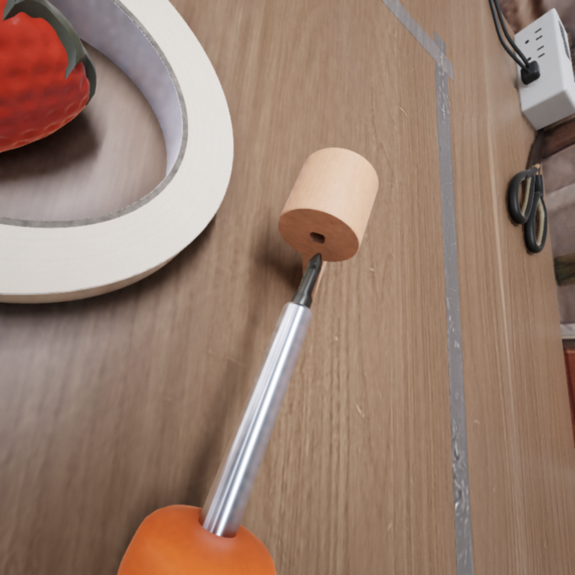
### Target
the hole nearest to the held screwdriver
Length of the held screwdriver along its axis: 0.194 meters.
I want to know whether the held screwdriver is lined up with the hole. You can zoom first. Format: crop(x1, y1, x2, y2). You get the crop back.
crop(220, 190, 380, 350)
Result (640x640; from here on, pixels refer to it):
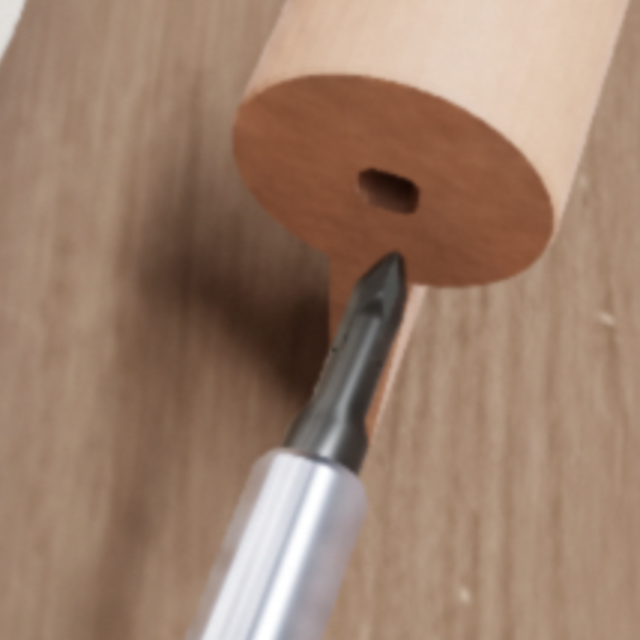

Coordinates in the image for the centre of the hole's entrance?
[387, 192]

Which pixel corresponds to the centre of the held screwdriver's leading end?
[395, 255]

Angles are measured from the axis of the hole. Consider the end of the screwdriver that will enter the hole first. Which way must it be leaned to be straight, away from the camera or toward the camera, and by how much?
Toward the camera, 2.1°

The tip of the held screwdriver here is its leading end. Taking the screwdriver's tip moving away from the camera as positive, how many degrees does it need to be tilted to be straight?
-2.1°

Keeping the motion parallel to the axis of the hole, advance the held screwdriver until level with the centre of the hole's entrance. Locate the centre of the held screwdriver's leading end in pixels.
[423, 181]

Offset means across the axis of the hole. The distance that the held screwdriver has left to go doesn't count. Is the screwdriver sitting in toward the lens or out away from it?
in

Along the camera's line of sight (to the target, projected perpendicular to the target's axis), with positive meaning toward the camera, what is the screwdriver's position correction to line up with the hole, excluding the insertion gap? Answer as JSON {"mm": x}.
{"mm": -3}

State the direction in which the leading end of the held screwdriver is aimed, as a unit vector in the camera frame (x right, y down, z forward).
[0.35, -0.84, 0.41]

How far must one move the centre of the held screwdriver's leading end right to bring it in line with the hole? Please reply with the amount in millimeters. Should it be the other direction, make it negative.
-2

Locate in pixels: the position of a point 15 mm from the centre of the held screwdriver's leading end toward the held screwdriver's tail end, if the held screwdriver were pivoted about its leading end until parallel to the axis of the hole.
[332, 427]

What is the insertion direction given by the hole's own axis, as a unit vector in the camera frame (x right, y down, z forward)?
[0.34, -0.86, 0.38]

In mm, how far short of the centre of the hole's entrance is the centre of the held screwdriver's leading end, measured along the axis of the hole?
7 mm

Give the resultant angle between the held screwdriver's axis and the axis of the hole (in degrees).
2.1
